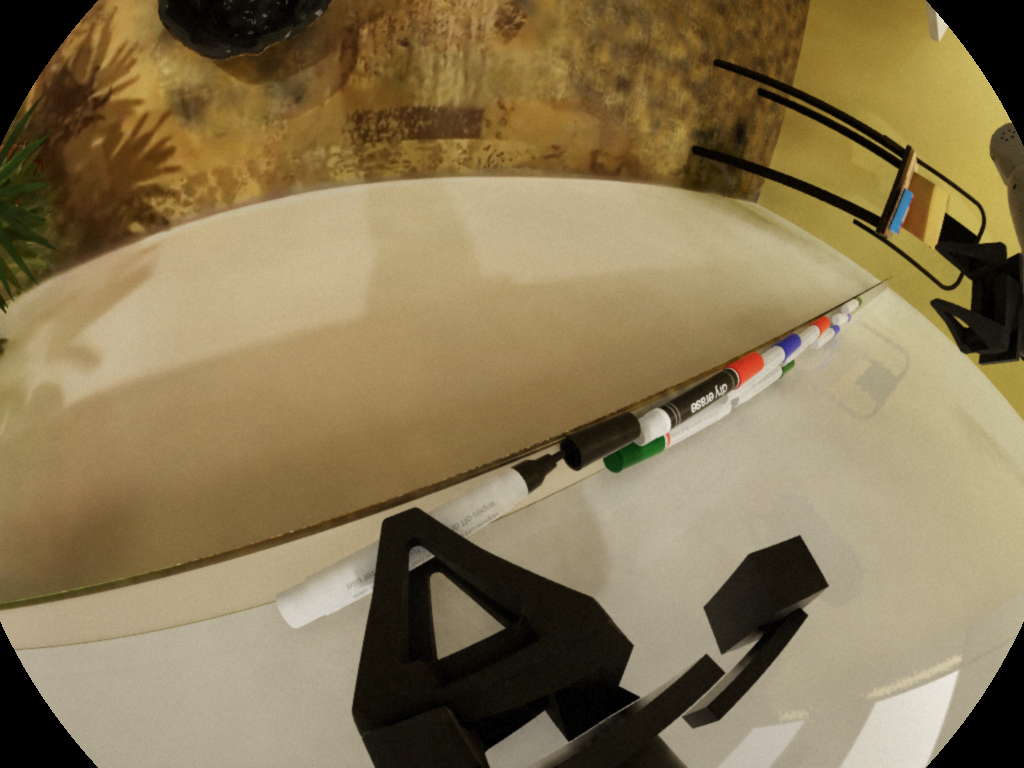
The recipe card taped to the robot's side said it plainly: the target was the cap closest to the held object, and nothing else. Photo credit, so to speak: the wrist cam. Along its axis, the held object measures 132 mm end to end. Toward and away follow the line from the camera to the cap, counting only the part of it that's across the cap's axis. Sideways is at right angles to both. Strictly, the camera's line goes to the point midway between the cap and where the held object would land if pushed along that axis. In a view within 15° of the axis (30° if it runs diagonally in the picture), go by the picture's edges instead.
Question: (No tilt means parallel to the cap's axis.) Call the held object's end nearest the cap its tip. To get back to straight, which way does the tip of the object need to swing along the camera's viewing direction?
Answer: Toward the camera

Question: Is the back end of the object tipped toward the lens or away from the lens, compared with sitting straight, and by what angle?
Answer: Toward the lens, 2°

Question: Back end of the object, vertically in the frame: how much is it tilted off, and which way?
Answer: 8°, down

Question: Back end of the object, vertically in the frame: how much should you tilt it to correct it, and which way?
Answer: 8°, up

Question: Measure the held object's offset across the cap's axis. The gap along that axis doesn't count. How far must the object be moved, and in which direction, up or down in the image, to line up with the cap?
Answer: 2 mm down

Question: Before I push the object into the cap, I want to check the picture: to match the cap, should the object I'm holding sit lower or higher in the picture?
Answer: lower

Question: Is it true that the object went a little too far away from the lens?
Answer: No

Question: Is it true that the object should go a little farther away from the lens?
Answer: Yes

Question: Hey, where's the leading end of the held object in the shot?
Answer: [564, 452]

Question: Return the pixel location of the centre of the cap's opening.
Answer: [571, 453]

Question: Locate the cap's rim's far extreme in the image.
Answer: [564, 456]

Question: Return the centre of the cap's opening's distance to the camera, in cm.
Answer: 18.0 cm

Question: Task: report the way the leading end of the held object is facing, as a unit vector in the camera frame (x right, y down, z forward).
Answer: [0.78, -0.37, 0.50]

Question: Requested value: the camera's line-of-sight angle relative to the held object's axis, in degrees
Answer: 58

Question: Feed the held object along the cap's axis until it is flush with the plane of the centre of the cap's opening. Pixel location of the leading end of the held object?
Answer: [572, 448]
